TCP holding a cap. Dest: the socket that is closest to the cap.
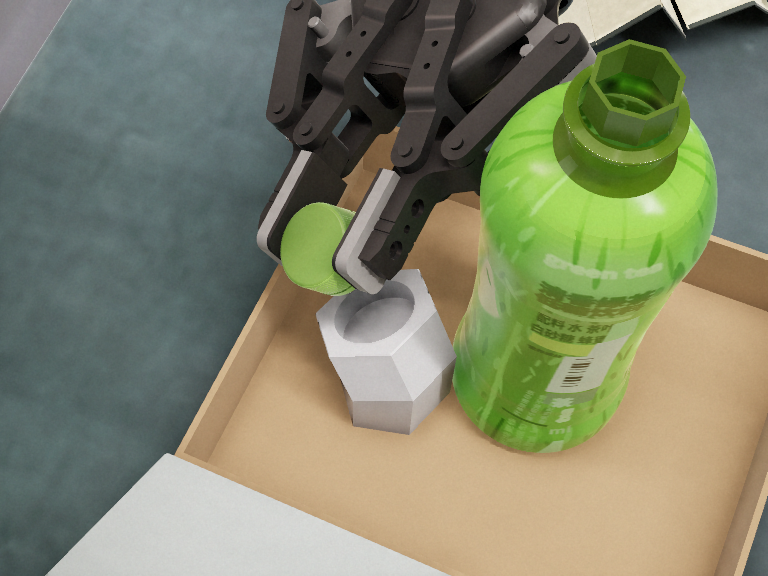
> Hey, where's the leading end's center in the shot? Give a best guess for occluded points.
(340, 253)

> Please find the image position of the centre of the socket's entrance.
(374, 311)

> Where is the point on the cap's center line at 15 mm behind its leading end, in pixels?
(313, 244)

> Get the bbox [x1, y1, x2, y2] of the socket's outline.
[334, 280, 414, 343]

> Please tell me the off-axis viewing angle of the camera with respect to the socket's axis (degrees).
48°

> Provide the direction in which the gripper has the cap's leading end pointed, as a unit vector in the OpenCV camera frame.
[0.60, 0.16, 0.79]

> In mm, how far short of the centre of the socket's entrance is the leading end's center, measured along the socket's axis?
32.0 mm

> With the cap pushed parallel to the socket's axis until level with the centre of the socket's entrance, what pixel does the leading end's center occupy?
(370, 314)

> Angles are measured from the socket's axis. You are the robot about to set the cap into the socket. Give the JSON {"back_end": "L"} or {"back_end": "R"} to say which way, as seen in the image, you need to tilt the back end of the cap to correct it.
{"back_end": "R"}

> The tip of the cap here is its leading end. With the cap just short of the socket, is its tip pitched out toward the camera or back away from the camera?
Back away from the camera

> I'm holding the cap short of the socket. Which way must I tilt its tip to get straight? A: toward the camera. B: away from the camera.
A

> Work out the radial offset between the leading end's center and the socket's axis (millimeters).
1.9 mm
